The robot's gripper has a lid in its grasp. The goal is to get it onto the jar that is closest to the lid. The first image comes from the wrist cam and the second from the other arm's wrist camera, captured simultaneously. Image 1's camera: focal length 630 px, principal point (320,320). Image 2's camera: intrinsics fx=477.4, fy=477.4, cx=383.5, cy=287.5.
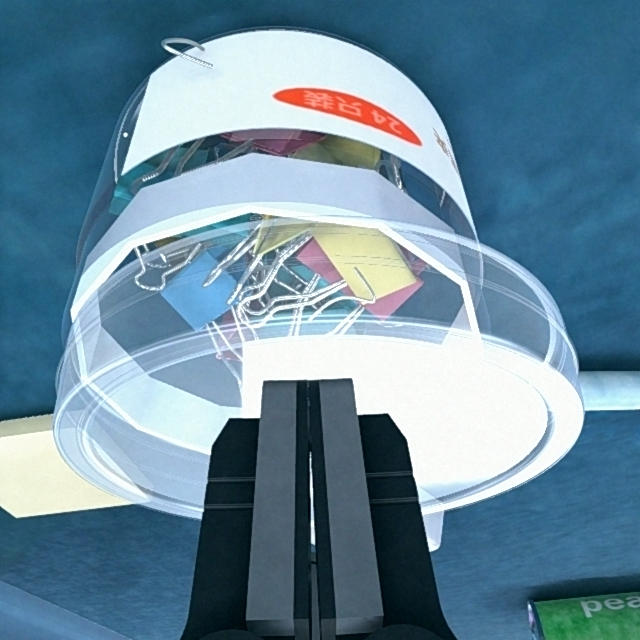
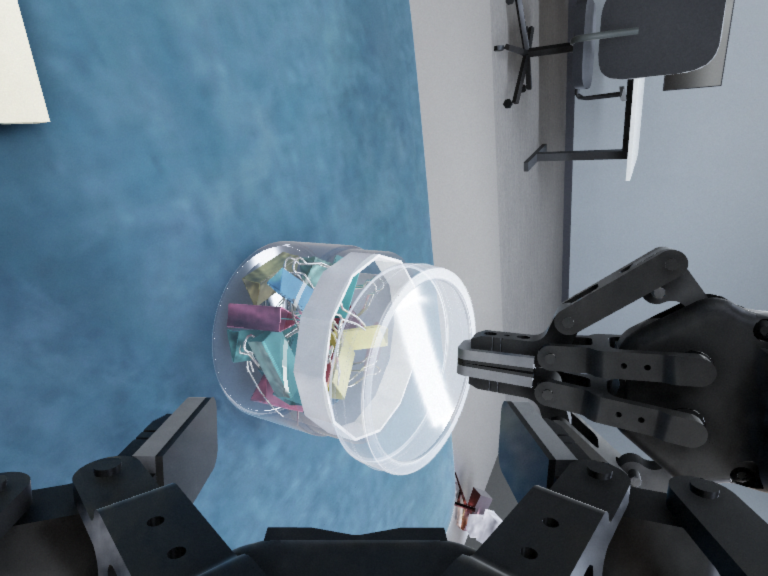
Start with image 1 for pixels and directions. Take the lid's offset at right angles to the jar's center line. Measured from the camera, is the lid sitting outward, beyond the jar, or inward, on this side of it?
Inward

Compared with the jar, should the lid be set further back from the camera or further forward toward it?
Further back

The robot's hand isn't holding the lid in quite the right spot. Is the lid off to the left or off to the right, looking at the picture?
It's off to the right.

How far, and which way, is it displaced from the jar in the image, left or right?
8.3 mm right

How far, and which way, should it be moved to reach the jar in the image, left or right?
8.3 mm left

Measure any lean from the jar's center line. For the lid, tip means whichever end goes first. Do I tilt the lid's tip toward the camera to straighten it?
No.

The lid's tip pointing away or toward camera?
toward

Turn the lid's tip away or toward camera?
away
